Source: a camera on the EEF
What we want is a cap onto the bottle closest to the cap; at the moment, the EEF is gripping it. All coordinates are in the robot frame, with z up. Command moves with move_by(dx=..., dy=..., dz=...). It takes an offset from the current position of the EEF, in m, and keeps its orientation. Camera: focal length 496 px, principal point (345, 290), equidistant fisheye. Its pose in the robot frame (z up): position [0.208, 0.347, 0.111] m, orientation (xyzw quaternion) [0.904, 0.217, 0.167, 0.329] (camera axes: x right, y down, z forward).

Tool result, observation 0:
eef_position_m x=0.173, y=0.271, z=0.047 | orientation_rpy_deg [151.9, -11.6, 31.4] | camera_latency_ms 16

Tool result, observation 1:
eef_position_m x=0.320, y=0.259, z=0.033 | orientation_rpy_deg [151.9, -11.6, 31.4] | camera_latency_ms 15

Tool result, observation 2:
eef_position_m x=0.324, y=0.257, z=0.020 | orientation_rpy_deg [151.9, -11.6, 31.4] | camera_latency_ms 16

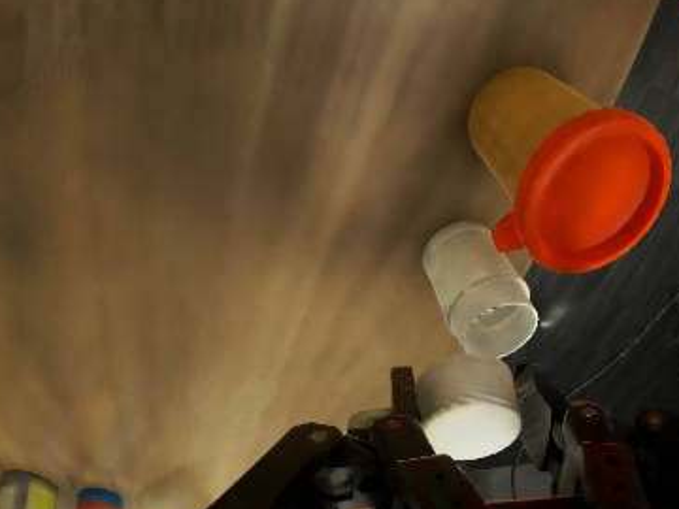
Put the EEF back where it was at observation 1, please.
move_by(dx=-0.004, dy=0.002, dz=0.013)
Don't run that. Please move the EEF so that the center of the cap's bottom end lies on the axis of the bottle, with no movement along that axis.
move_by(dx=0.013, dy=0.014, dz=0.000)
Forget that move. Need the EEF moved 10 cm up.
move_by(dx=0.000, dy=0.000, dz=0.100)
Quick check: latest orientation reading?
[151.9, -11.6, 31.4]
